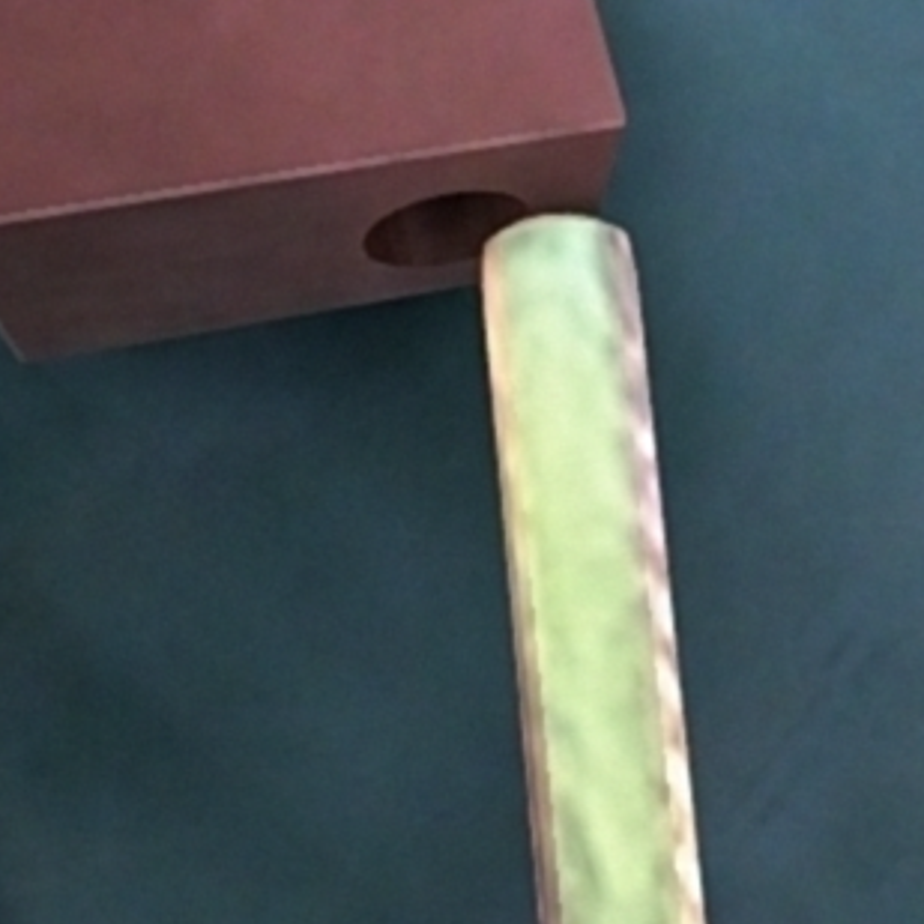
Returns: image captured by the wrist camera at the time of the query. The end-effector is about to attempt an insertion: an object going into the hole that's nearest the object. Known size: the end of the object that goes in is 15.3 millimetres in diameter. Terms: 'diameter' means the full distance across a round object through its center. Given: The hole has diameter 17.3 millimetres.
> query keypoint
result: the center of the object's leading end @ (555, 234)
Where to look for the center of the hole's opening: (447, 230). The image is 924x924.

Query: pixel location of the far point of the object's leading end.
(559, 258)
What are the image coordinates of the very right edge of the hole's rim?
(531, 210)
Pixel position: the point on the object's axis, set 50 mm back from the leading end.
(604, 727)
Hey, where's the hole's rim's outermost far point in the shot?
(458, 262)
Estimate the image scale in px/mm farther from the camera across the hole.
4.0
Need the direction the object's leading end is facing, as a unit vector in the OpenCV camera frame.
[-0.11, -0.99, 0.10]
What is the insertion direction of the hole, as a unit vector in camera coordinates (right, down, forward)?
[-0.26, -0.96, 0.14]
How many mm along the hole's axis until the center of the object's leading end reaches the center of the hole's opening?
3.8 mm
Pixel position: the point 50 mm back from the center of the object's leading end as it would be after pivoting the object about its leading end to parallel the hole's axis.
(682, 712)
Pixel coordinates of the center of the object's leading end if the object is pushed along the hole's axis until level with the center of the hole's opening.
(546, 200)
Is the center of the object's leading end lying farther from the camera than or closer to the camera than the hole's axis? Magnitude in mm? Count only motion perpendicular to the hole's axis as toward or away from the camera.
closer, 1.8 mm
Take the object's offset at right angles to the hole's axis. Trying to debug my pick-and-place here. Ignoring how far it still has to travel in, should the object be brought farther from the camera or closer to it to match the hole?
Farther
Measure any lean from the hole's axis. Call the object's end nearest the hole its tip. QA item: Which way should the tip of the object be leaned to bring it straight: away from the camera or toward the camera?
The tip should be leaned 2.5° away from the camera.
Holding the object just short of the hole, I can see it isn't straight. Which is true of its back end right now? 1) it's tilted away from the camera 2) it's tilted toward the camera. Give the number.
1
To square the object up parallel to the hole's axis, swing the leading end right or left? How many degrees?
left, 8.9°
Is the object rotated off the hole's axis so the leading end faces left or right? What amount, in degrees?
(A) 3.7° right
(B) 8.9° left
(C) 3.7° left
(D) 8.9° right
D
